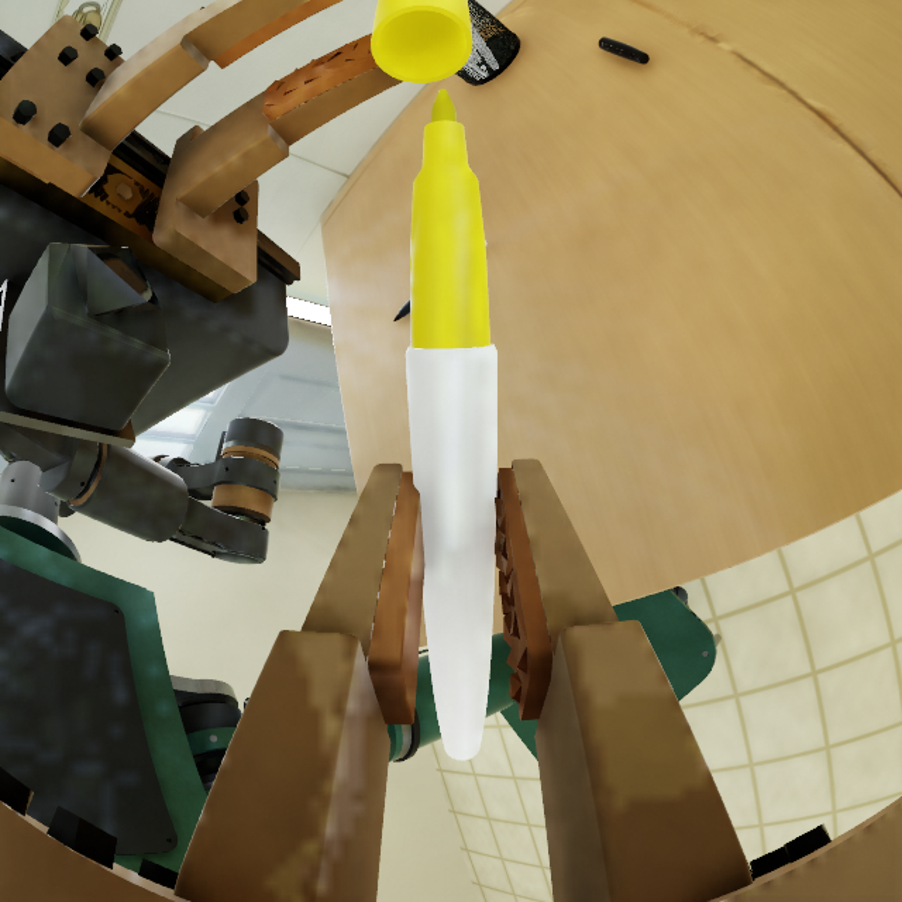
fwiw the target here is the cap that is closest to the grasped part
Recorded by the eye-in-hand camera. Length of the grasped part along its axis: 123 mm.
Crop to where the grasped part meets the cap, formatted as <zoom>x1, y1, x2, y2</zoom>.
<zoom>220, 0, 560, 340</zoom>
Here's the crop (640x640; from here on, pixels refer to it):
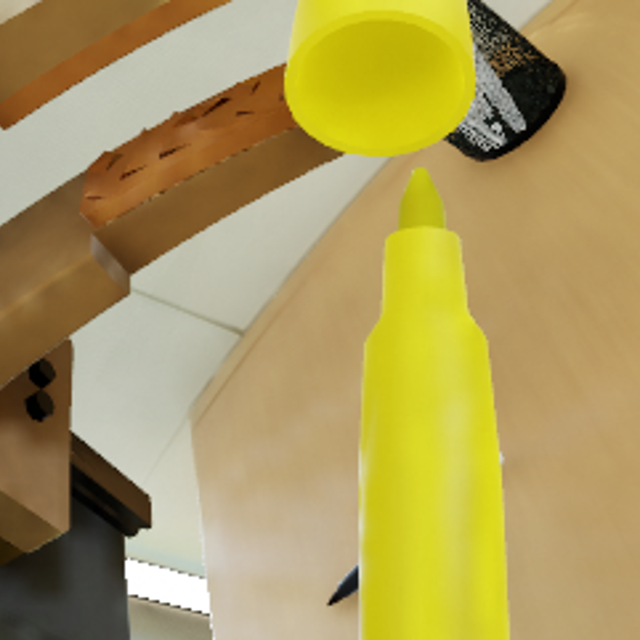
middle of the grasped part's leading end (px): [420, 170]
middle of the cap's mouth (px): [380, 86]
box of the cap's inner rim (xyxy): [296, 19, 463, 148]
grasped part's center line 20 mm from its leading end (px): [428, 423]
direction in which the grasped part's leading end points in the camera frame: [-0.03, -0.94, -0.33]
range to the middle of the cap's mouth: 6.6 cm
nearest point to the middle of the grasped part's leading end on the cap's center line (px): [379, 108]
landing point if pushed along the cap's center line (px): [419, 147]
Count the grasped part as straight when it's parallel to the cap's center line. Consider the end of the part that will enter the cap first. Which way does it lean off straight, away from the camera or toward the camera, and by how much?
Toward the camera, 29°
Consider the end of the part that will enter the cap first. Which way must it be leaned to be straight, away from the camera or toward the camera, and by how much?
Away from the camera, 29°
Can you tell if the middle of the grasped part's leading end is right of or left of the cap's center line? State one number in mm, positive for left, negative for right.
-2.7
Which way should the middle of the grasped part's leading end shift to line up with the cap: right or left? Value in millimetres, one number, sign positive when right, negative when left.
-2.7
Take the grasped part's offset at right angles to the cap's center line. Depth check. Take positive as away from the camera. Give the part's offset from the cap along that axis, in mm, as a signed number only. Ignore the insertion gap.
+5.7
